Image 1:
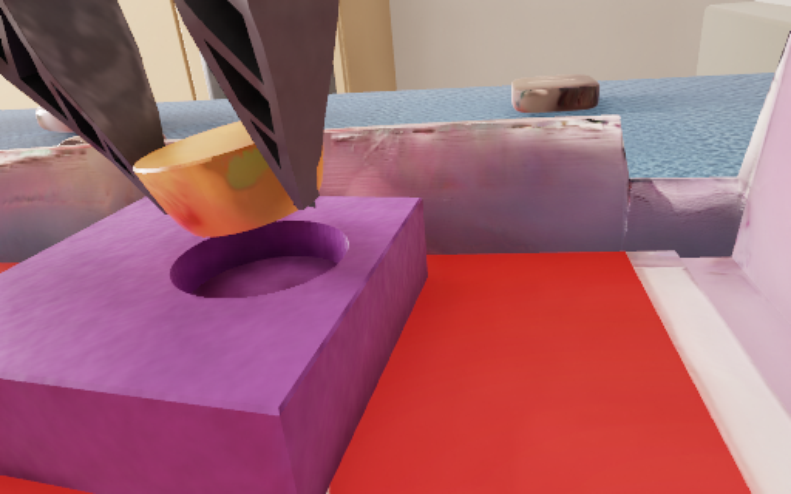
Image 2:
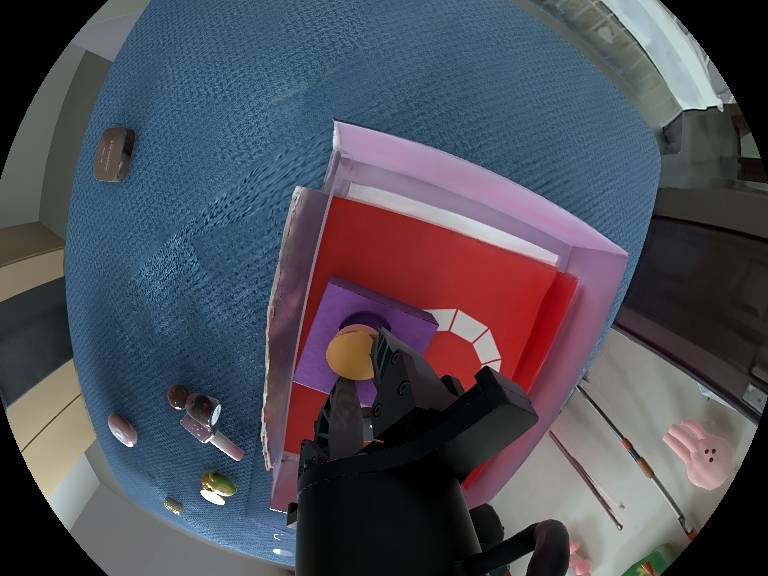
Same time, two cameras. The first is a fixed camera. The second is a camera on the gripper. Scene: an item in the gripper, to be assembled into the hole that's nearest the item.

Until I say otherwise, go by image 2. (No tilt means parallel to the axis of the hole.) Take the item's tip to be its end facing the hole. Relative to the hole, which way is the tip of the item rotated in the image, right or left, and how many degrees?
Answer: Right, 2.1 degrees
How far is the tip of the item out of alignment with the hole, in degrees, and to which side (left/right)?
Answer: 2.1 degrees, right
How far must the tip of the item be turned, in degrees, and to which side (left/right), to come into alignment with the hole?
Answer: 2.1 degrees, left
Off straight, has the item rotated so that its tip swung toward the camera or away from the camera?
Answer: Toward the camera
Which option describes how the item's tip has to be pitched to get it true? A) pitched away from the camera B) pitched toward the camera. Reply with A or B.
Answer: A
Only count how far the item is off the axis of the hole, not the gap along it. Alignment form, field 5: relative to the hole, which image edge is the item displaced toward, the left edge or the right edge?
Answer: Left edge
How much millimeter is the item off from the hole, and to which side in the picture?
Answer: 4.4 mm to the left
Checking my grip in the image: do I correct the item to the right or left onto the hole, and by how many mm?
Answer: Right, 4.4 mm
